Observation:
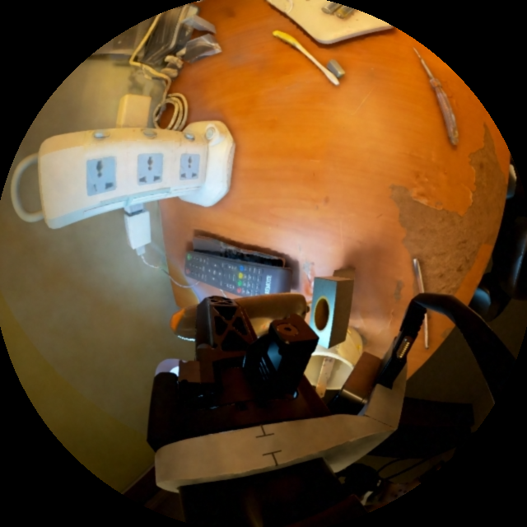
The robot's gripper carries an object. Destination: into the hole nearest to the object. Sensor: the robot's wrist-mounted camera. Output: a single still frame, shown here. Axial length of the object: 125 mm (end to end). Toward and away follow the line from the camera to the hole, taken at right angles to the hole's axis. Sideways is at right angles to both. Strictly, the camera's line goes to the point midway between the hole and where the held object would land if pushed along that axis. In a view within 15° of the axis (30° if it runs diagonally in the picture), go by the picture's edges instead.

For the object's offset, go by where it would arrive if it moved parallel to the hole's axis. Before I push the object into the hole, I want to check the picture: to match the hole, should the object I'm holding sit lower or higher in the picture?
lower
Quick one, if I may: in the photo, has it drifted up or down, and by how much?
Up, 9.3 mm
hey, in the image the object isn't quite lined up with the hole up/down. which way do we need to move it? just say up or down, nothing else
down
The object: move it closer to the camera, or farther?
Farther
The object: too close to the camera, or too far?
Too close
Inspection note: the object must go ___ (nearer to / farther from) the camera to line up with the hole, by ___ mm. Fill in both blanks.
Farther from, 11.2 mm
